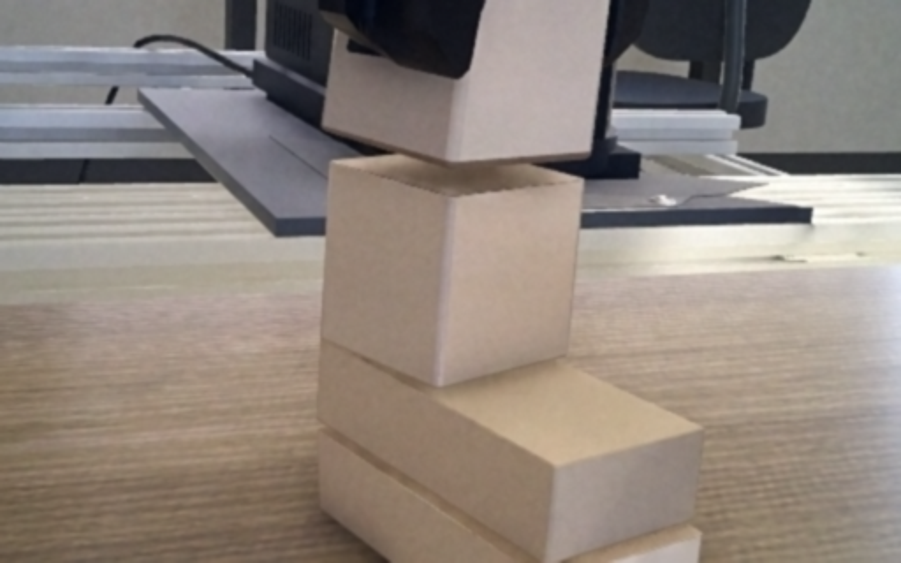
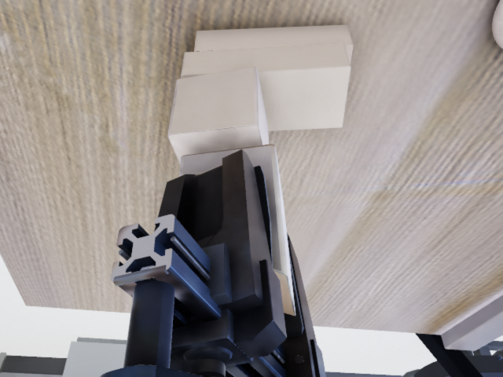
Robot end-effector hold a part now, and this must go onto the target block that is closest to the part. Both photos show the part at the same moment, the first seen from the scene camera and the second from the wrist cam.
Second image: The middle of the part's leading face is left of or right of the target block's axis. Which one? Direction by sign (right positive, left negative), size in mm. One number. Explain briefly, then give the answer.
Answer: Leading end at [234, 180], target block at [222, 162]
Gap along the axis ≈ 4.8 mm
Pushed straight on, it lands at [234, 169]
Its miss has a component of 12.5 px right
Scale that way ≈ 2.97 px/mm
Offset = 12.5 / 2.97 = 4.2 mm
Answer: +4.2

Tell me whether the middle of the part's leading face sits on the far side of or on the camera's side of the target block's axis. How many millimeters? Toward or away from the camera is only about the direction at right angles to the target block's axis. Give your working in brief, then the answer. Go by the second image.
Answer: The second image: leading end at [234, 180], target block at [222, 162]
The first image: leading end at [455, 145], target block at [458, 169]
Let g be the gap along the axis, d the offset away from the second image's camera, and s the offset to the right in the second image
s ≈ 4.2 mm
In the second image it looks 5.9 mm out along the axis: 0.74 g + 0.67 d - 0.01 s = 5.9
In the first image it looks 3.7 mm out along the axis: 0.98 g - 0.1 d - 0.16 s = 3.7
Solving: g = 4.8 mm, d = 3.5 mm
Answer: 3.5 mm to the far side

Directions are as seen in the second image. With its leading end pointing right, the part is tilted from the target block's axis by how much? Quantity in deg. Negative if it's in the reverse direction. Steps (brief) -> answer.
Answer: Leading end at [234, 180]
10 mm back along its center line: [234, 203]
If it were straight, that would be at [234, 204]
The difference has a component of 0.7 px right
At about 3.14 px/mm, that's 0.7 / 3.14 = 0.2 mm
Its back end leans asin(0.2 / 10) = 1° that way, so its leading end points left
Answer: -1

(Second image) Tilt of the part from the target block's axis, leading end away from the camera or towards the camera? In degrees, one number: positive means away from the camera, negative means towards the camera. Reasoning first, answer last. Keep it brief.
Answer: If it were straight, the part would be seen about 50° from end-on
It's seen about 49° from end-on
Its back end leans 50 - 49 = 1° towards the camera, so its leading end points away from the camera
Answer: +1
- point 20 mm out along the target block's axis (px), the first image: [467, 43]
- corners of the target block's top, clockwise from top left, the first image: [326, 160], [467, 147], [590, 178], [448, 197]
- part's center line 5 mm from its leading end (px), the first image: [458, 113]
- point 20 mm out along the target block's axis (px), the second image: [220, 210]
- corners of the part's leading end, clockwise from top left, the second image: [177, 154], [274, 141], [283, 202], [201, 212]
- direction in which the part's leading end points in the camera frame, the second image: [-0.03, -0.76, 0.64]
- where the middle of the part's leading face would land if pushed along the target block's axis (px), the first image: [453, 175]
